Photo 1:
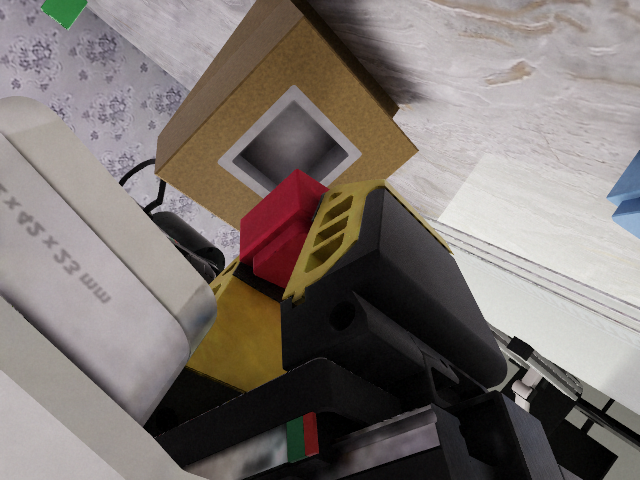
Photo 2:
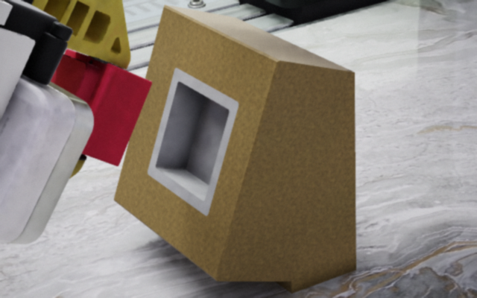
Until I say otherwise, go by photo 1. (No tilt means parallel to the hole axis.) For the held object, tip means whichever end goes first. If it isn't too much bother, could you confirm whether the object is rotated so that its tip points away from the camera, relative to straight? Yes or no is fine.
No

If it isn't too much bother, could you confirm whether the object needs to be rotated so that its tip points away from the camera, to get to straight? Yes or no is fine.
Yes

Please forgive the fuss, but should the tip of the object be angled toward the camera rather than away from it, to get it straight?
No

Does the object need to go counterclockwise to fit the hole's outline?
No

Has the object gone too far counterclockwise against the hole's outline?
Yes

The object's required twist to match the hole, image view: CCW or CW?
CW

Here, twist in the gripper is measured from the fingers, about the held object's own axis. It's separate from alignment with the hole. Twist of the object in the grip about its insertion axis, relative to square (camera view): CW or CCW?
CCW

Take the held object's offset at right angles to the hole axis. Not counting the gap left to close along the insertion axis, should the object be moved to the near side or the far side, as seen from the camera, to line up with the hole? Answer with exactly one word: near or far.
near

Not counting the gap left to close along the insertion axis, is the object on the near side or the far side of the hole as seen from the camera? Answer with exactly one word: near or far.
far

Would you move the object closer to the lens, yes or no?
Yes

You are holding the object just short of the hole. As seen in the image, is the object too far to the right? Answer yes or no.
No

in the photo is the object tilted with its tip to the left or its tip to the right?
right

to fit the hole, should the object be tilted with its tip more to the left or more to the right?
left
